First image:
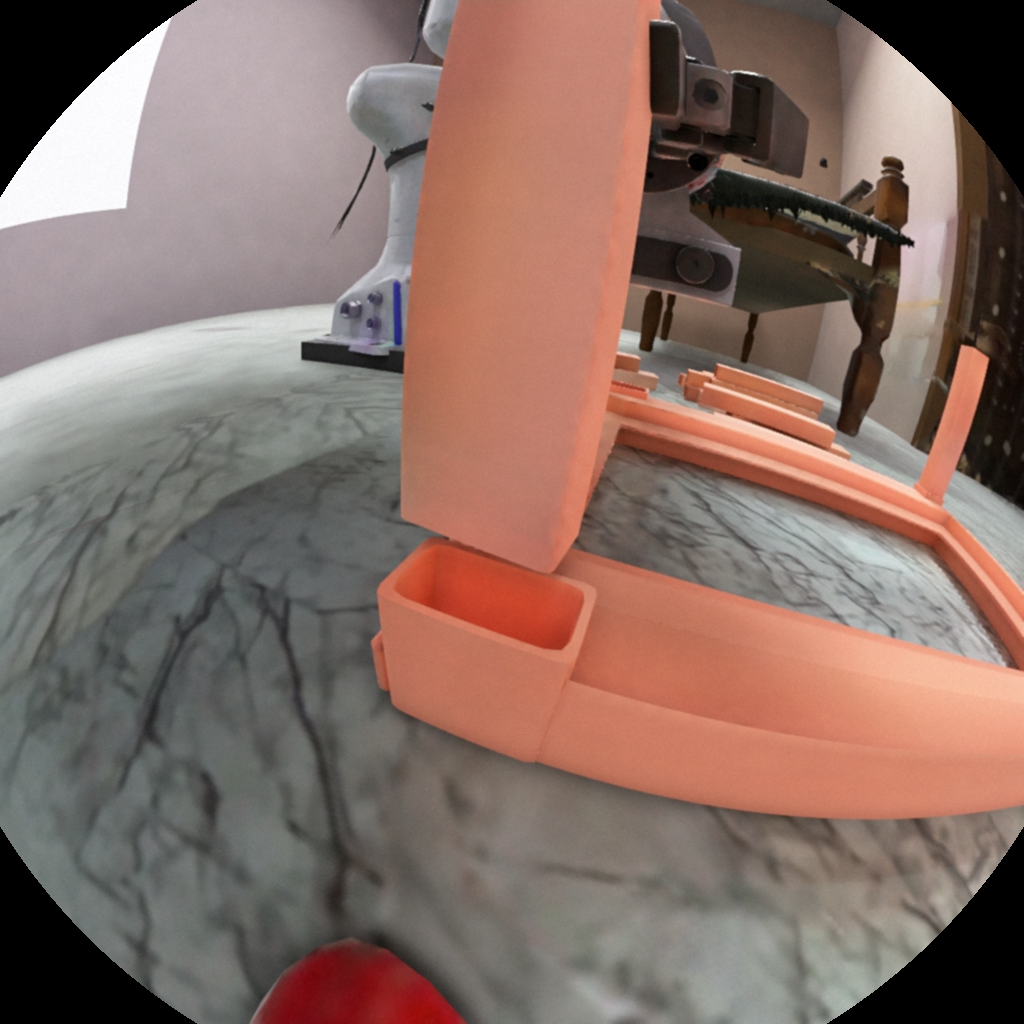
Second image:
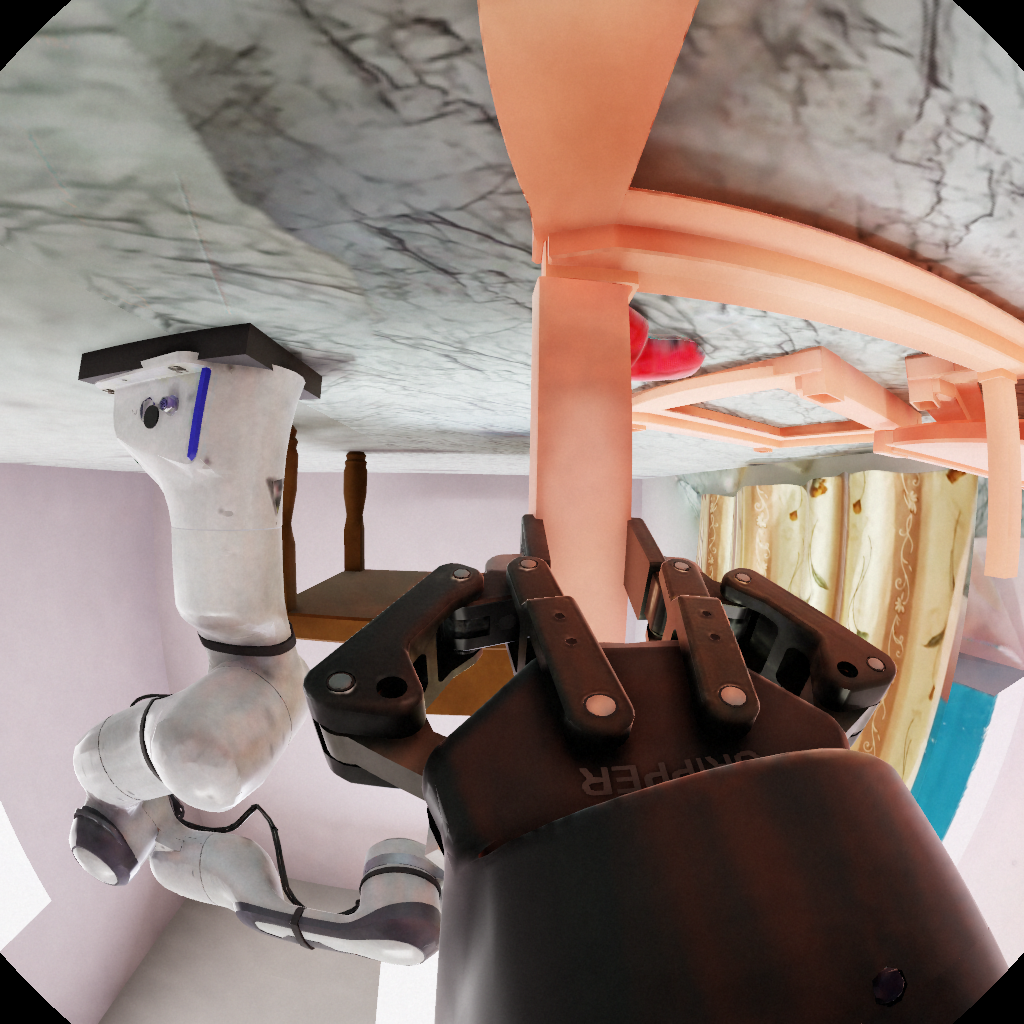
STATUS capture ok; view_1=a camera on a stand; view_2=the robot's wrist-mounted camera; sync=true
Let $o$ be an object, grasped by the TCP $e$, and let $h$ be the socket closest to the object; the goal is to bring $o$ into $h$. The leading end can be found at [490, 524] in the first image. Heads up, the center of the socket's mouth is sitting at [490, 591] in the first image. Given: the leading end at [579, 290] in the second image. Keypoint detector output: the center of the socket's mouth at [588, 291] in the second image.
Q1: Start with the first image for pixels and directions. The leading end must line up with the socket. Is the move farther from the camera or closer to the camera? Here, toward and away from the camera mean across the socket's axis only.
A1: closer
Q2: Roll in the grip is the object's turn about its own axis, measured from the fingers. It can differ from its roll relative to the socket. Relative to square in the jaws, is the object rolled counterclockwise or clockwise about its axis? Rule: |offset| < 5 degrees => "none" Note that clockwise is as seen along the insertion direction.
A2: none
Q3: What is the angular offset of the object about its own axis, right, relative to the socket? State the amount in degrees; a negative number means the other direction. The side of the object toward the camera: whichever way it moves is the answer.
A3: -5.1
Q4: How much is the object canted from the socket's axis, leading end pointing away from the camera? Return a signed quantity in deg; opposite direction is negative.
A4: -0.8
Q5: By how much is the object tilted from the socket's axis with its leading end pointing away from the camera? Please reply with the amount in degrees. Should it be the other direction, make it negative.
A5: -0.8
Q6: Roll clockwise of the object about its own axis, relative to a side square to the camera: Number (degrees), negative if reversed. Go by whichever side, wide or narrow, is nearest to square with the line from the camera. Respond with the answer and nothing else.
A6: 24.5
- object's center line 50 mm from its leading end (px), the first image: [519, 285]
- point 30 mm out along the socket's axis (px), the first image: [507, 450]
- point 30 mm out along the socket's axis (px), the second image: [590, 354]
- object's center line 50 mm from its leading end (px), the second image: [580, 409]
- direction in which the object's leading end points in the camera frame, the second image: [0.02, -1.00, -0.01]
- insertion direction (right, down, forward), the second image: [0.02, -1.00, -0.02]
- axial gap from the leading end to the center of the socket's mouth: 6.7 mm
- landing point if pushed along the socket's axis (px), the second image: [578, 276]
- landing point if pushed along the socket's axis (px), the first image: [487, 548]
